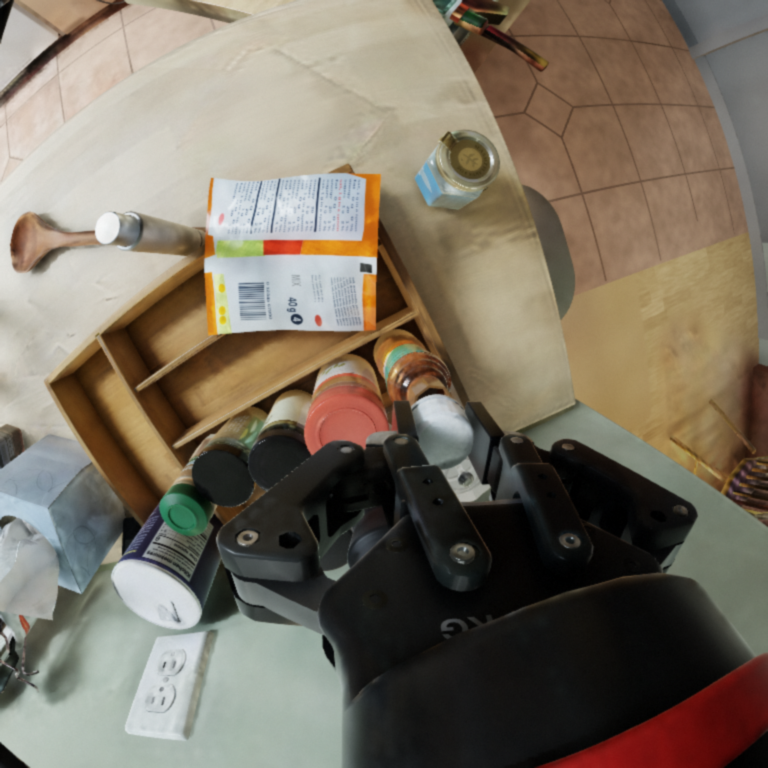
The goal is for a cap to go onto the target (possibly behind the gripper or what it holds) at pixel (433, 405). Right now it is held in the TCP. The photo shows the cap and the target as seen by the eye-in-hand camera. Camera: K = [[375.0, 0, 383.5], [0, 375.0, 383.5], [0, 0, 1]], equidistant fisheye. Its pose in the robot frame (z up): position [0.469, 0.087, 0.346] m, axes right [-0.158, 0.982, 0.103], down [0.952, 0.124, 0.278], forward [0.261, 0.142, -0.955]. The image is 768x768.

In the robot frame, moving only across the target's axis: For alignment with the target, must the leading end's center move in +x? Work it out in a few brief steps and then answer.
Move right ≈ 7.6 mm, along [-0.16, 0.99, 0.00]
Move down in the image ≈ 3.3 mm, along [0.99, 0.16, 0.00]
x: 7.6 × -0.16 + 3.3 × 0.99 = 2.1 mm
So: Yes

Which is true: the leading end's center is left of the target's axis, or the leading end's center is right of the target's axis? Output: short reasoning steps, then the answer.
Leading end at [435, 424], target at [433, 405]
Gap along the axis ≈ 35.4 mm
Pushed straight on, it lands at [420, 400]
Its miss has a component of 13.3 px left
Scale that way ≈ 1.75 px/mm
Offset = 13.3 / 1.75 = 7.6 mm
So: Left

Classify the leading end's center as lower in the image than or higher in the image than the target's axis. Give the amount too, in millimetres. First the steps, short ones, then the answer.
Leading end at [435, 424], target at [433, 405]
Gap along the axis ≈ 35.4 mm
Pushed straight on, it lands at [420, 400]
Its miss has a component of 5.6 px up in the image
Scale that way ≈ 1.7 px/mm
Offset = 5.6 / 1.7 = 3.3 mm
So: Higher, 3.3 mm

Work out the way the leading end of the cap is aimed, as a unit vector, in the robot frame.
[-0.01, 0.06, -1.00]

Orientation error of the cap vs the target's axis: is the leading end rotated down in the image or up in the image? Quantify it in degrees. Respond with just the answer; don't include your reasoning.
0 degrees

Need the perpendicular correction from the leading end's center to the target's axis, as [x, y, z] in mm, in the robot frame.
[2.1, 8.0, 0.0]
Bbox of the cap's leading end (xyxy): [404, 394, 465, 452]
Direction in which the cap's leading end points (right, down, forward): [-0.04, -0.28, 0.96]
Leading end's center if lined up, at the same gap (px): [450, 429]
